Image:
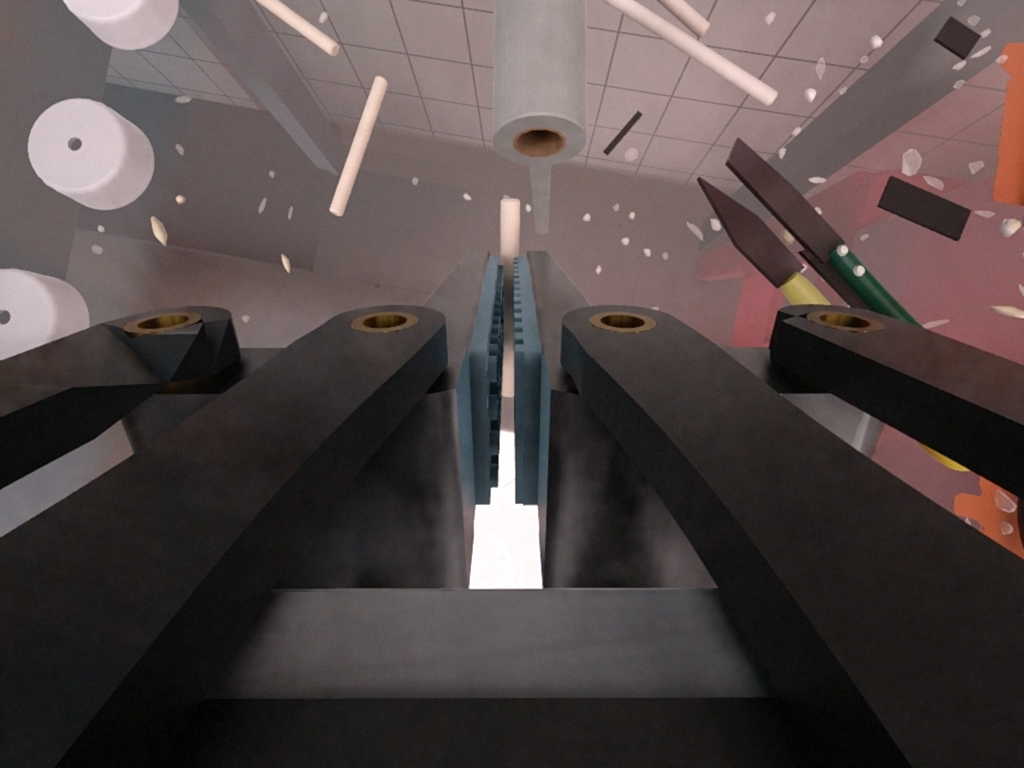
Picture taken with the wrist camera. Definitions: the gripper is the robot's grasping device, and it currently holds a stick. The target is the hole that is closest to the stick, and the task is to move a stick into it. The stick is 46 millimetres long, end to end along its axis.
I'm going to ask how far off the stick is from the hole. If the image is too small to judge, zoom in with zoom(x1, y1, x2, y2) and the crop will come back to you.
zoom(340, 40, 640, 340)
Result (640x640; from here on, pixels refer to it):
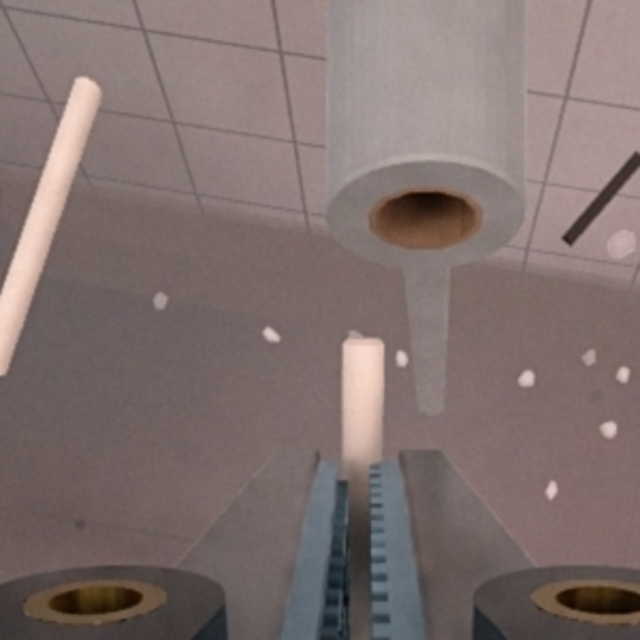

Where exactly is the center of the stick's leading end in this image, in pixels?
(363, 338)

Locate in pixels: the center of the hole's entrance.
(425, 220)

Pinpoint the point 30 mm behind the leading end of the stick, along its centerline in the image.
(360, 626)

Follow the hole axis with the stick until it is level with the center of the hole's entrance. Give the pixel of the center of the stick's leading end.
(364, 230)

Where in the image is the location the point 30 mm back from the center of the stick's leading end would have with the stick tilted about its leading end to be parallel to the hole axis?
(360, 637)

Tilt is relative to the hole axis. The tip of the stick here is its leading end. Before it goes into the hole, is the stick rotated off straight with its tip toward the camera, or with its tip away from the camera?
It's rotated with its tip toward the camera.

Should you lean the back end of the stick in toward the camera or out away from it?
toward

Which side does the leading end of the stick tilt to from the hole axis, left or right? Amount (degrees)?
right, 0.9°

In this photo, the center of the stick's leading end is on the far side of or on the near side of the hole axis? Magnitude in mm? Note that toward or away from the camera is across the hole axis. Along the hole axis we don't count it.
far side, 2 mm

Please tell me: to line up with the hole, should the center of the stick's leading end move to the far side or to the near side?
near side

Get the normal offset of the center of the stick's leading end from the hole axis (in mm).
6 mm
